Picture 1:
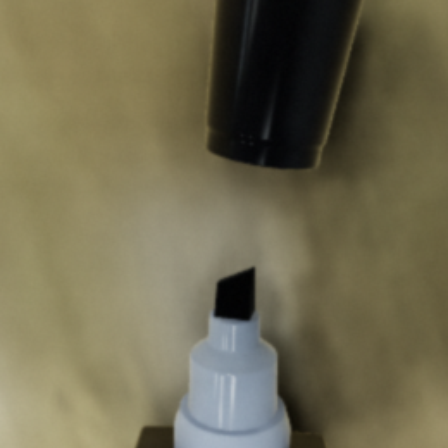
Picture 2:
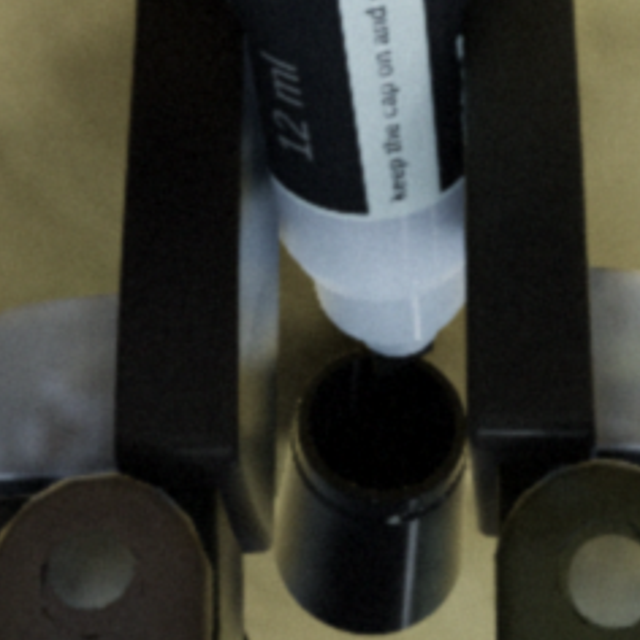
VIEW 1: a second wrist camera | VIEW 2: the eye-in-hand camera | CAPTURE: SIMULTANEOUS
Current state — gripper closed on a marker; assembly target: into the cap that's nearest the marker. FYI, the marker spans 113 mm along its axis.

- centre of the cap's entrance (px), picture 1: [260, 156]
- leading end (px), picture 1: [242, 267]
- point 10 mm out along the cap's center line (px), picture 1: [248, 228]
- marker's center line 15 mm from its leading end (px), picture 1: [239, 369]
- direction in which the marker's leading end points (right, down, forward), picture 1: [0.02, -0.97, -0.25]
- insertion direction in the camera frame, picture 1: [0.15, -0.96, -0.25]
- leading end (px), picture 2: [393, 366]
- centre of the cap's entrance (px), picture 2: [382, 421]
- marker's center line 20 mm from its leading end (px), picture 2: [374, 225]
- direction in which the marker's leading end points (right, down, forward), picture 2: [0.09, 0.73, 0.68]
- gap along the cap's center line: 14 mm
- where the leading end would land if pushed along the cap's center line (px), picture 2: [383, 453]
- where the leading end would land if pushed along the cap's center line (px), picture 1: [260, 160]
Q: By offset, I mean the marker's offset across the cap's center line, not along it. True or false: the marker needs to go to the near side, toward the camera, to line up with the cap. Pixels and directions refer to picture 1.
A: False
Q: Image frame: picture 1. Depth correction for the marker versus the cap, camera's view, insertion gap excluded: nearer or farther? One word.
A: farther
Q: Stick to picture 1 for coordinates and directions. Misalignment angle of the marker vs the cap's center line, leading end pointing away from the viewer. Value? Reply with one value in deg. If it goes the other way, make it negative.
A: -1
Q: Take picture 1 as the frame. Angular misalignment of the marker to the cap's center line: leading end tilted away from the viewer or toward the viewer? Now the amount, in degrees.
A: toward, 1°
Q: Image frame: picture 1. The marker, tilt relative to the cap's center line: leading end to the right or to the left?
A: left
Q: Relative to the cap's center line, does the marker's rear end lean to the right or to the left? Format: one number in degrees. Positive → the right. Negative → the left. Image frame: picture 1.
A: 8
